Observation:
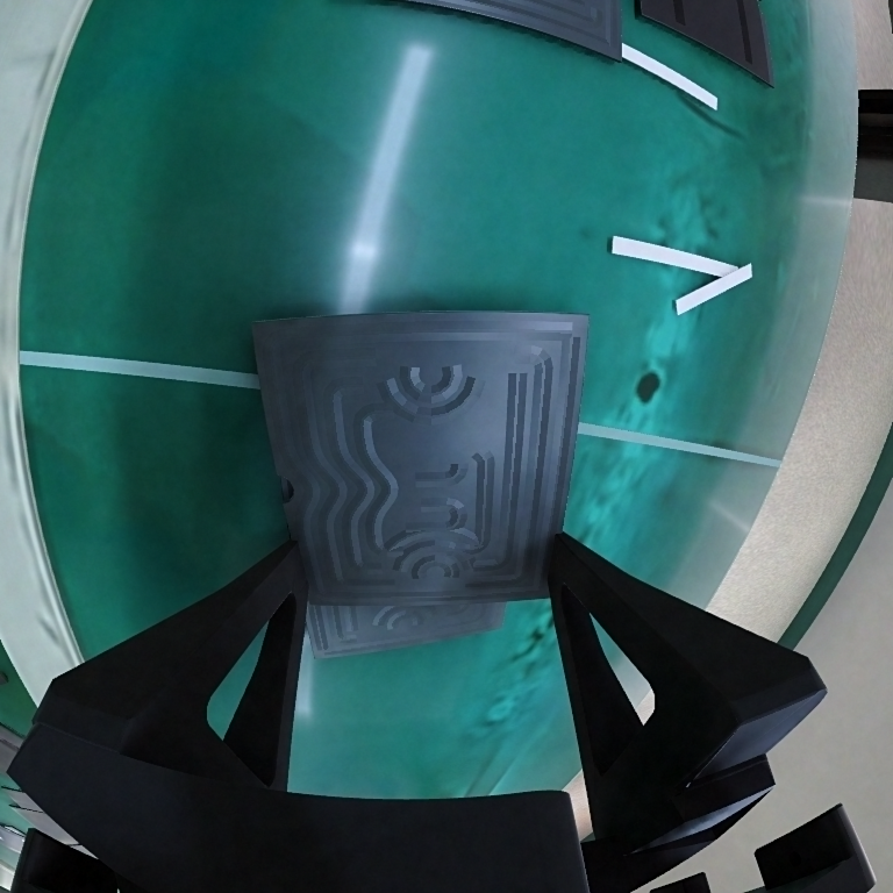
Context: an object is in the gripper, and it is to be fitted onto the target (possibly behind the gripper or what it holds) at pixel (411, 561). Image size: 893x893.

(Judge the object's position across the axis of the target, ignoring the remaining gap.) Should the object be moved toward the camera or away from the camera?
away from the camera
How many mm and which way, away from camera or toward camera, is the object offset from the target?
33.2 mm toward the camera.
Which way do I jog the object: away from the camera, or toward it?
away
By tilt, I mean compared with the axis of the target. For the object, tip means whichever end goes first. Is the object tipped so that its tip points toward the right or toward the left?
Its tip points toward the right.
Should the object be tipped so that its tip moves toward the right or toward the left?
Its tip should move toward the left.
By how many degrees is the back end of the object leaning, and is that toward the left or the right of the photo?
14°, toward the left.
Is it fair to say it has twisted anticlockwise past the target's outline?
Yes
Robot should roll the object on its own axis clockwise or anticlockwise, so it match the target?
clockwise
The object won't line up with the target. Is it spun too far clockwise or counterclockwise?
It's spun 3° too far counterclockwise.
